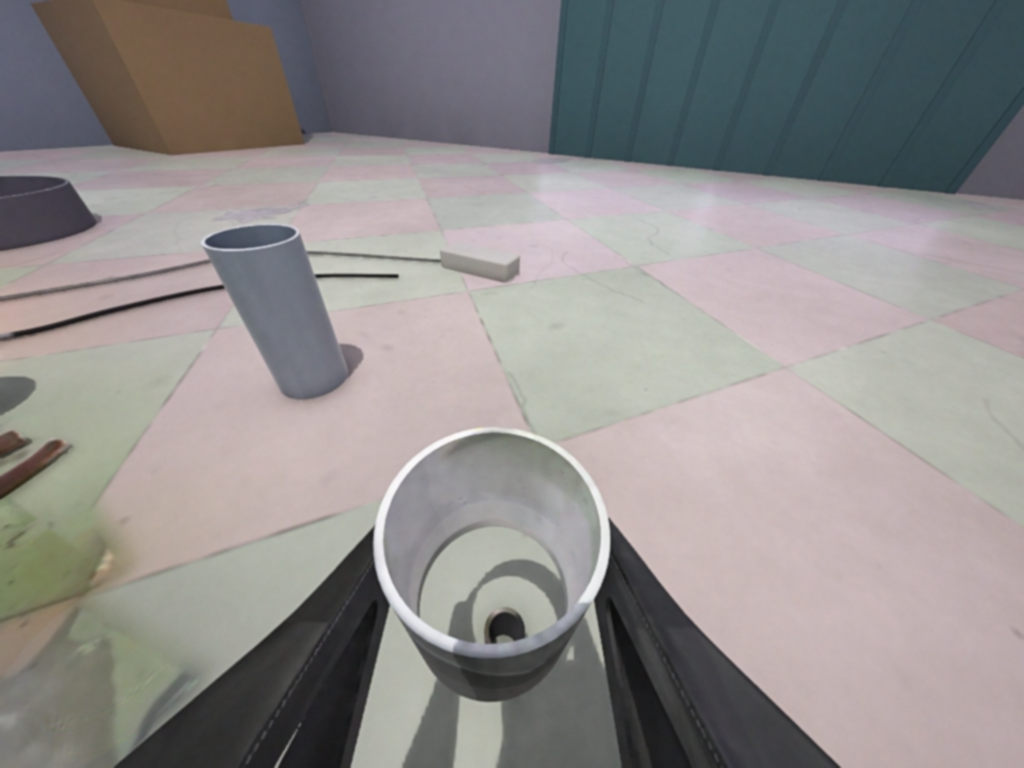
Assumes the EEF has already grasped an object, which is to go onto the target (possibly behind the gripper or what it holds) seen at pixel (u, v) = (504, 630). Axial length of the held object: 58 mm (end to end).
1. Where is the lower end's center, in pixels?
[493, 596]
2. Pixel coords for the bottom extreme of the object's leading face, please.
[489, 702]
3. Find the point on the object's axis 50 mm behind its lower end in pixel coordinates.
[493, 529]
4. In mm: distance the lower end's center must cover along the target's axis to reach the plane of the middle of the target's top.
Can't tell exactly from nearly end-on: probably 32 to 51 mm. A look from the side would settle it.
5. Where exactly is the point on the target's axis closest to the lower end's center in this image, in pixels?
[507, 591]
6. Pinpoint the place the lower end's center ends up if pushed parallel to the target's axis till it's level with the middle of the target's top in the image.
[493, 634]
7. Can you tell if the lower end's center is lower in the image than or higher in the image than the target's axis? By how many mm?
Lower, 1.7 mm
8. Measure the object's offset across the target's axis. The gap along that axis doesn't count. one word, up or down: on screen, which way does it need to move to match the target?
up
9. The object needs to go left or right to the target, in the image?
Right
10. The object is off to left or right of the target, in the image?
Left
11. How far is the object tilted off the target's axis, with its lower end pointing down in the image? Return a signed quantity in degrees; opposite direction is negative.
-1
